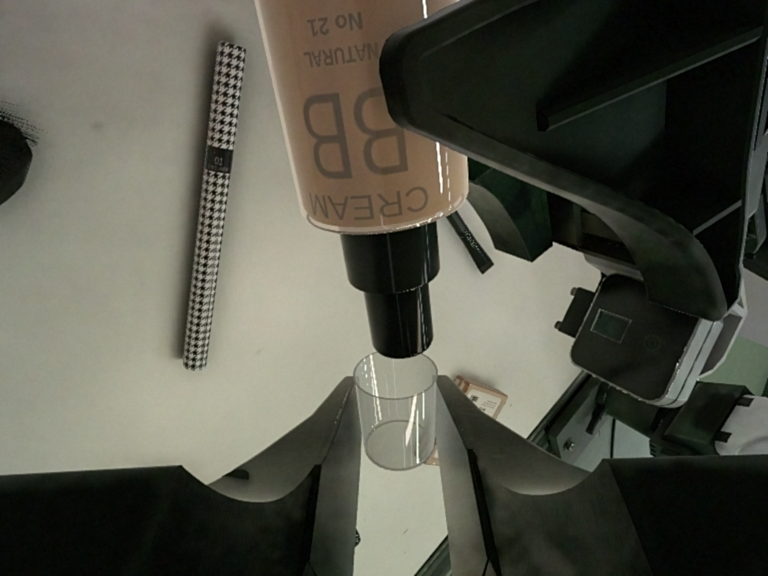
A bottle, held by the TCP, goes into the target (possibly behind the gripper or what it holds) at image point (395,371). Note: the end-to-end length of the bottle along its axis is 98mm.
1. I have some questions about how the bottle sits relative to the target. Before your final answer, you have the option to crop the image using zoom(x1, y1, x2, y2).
zoom(200, 90, 590, 480)
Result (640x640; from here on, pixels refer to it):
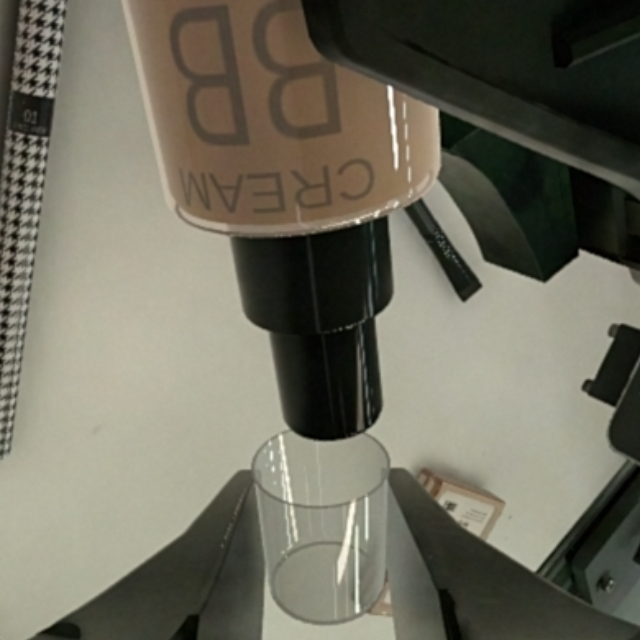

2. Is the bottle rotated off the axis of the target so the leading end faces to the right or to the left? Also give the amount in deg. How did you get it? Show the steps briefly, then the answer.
Leading end at (333, 414)
50 mm back along its center line: (291, 98)
If it were straight, that would be at (320, 93)
The difference has a component of 29.3 px to the left
At about 7.66 px/mm, that's 29.3 / 7.66 = 3.8 mm
Its rear end leans asin(3.8 / 50) = 4° that way, so its leading end points to the right
Answer: 4° right

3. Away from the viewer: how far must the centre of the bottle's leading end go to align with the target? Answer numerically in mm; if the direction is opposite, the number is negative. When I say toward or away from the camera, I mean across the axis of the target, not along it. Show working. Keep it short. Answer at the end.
Leading end at (333, 414), target at (320, 461)
Gap along the axis ≈ 7.9 mm
Pushed straight in, it lands at (334, 455)
Its miss has a component of 6.2 px away from the viewer
Scale that way ≈ 3.66 px/mm
Offset = 6.2 / 3.66 = 1.7 mm
Answer: -1.7

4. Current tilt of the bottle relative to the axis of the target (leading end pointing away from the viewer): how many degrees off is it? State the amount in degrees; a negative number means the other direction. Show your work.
Leading end at (333, 414)
50 mm back along its center line: (291, 98)
If it were straight, that would be at (320, 93)
The difference has a component of 2.0 px toward the viewer
At about 1.36 px/mm, that's 2.0 / 1.36 = 1.5 mm
Its rear end leans asin(1.5 / 50) = 2° that way, so its leading end points away from the viewer
Answer: 2

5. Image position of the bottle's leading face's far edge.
(331, 387)

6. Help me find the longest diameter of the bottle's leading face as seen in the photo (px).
101

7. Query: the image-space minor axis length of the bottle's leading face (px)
58

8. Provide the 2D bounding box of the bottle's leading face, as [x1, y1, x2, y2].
[283, 386, 384, 445]

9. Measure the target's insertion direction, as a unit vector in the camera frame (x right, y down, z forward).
[0.05, 0.90, 0.44]

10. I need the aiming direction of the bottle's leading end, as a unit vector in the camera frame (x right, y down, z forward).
[0.13, 0.88, 0.46]

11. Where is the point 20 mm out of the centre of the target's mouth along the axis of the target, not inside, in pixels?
(315, 353)

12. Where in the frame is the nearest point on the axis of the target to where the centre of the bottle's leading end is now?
(318, 421)
